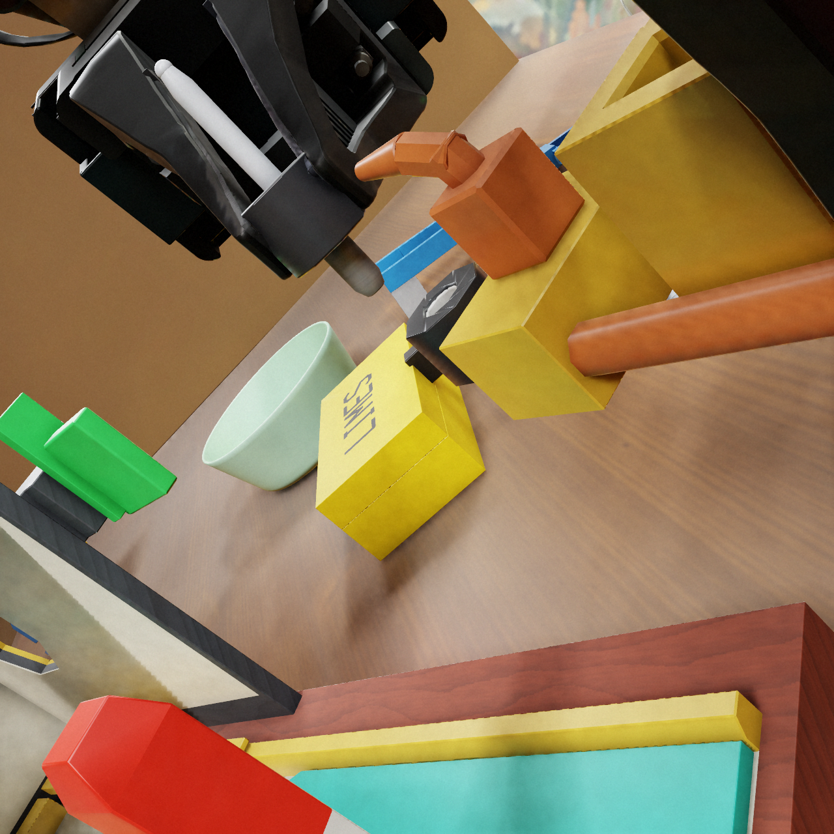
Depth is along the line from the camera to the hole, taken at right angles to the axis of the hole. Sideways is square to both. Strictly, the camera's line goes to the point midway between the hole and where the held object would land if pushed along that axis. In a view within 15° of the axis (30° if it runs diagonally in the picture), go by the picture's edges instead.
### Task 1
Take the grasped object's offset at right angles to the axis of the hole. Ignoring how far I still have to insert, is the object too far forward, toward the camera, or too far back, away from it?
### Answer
It's too far back.
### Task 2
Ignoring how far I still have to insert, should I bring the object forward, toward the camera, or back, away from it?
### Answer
I should bring it forward.
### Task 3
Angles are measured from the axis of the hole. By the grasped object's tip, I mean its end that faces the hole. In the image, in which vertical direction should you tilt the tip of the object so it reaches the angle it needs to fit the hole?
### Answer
Up
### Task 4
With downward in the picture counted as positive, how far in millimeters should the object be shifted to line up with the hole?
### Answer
-8 mm
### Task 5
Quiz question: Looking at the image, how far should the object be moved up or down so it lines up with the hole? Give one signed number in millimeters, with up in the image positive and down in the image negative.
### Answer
+8 mm
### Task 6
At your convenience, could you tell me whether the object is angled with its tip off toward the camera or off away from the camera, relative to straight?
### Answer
Toward
